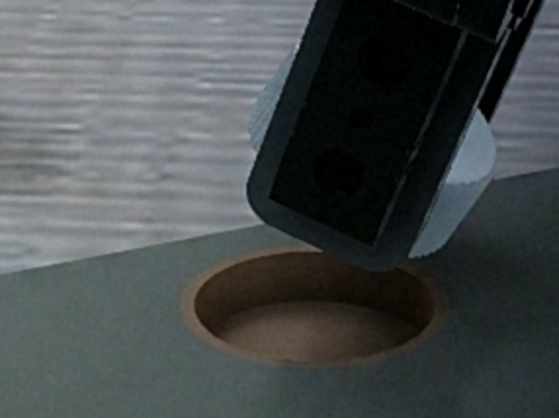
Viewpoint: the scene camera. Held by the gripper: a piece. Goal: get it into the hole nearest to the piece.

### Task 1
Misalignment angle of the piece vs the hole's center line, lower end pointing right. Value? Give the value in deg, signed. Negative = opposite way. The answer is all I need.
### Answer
-31
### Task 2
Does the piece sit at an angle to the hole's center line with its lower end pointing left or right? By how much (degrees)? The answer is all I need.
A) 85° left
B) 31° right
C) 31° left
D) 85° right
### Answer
C
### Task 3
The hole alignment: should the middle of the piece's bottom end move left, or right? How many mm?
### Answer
Left, 4 mm
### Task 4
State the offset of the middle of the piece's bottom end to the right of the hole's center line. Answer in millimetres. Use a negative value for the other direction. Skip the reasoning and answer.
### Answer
4
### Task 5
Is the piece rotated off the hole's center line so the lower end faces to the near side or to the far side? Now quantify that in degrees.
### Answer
Far side, 10°
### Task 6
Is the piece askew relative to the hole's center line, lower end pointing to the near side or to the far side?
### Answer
Far side
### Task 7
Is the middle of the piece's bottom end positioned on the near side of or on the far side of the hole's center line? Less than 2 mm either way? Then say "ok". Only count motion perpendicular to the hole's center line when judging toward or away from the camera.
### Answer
Far side
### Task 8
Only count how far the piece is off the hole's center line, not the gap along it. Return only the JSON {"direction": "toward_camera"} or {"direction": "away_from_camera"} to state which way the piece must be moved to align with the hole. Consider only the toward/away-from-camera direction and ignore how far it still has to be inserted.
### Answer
{"direction": "toward_camera"}
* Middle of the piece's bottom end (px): (348, 173)
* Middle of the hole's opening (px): (313, 304)
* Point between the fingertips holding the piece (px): (382, 132)
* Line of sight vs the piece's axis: 61°
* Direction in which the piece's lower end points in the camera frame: [-0.44, 0.66, 0.61]
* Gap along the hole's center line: 16 mm
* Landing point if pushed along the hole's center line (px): (346, 284)
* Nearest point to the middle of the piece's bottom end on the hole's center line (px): (314, 191)
